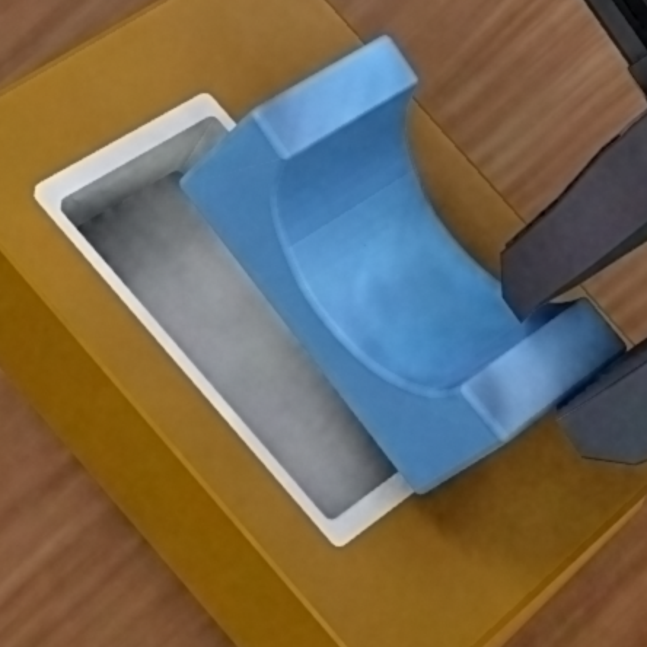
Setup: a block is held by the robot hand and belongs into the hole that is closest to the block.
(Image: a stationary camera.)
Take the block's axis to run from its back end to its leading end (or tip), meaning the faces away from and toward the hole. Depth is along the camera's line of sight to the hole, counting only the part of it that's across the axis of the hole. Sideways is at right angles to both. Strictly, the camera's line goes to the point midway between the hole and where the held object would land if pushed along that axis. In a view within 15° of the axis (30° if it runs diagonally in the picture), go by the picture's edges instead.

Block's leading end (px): (360, 297)
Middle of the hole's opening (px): (269, 310)
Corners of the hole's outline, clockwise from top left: (55, 204), (208, 108), (475, 412), (334, 528)
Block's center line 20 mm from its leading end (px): (416, 251)
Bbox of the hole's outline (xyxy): [55, 108, 475, 528]
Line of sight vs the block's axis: 34 degrees
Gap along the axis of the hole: 12 mm
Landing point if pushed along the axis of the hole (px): (333, 330)
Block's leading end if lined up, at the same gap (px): (295, 276)

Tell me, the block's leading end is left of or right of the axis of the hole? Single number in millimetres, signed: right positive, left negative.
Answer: 10

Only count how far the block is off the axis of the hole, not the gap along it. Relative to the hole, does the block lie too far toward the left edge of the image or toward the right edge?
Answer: It lies too far toward the right edge.

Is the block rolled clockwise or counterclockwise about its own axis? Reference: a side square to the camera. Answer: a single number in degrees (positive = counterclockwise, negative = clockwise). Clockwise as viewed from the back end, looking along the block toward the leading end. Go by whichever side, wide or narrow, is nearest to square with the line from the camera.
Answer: -3

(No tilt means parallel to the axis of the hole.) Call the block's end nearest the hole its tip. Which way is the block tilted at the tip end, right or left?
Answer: Left

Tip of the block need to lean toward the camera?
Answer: Yes

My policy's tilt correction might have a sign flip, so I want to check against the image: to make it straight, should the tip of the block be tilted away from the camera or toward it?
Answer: The tip should be tilted toward the camera.

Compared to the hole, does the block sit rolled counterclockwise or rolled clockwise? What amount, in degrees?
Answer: 0 degrees
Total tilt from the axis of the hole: 6 degrees
